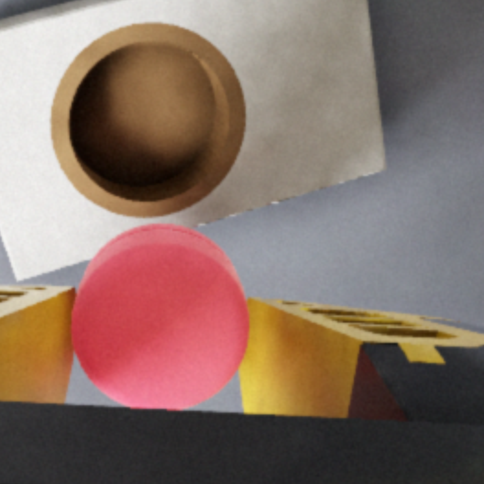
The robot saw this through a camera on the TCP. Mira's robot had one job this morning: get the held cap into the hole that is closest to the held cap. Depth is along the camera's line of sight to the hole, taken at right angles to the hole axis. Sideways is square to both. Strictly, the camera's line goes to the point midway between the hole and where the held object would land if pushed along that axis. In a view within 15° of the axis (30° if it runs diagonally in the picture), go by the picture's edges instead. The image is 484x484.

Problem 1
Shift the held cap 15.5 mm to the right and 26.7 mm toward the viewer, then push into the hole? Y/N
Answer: No. Tilt the held cap's rear end 7 degrees to the right and 12 degrees away from the viewer, pivoting on its leading end. Then make that move, and push it straight in.

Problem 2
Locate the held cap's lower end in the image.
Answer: [160, 301]

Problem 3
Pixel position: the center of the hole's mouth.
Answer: [150, 124]

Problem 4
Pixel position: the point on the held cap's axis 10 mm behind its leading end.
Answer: [160, 320]

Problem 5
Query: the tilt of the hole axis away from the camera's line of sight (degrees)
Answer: 17

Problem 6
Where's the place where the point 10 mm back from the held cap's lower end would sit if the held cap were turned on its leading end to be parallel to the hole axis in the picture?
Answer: [172, 326]

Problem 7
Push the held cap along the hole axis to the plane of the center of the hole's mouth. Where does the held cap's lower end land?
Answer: [145, 267]

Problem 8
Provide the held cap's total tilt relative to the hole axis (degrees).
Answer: 14
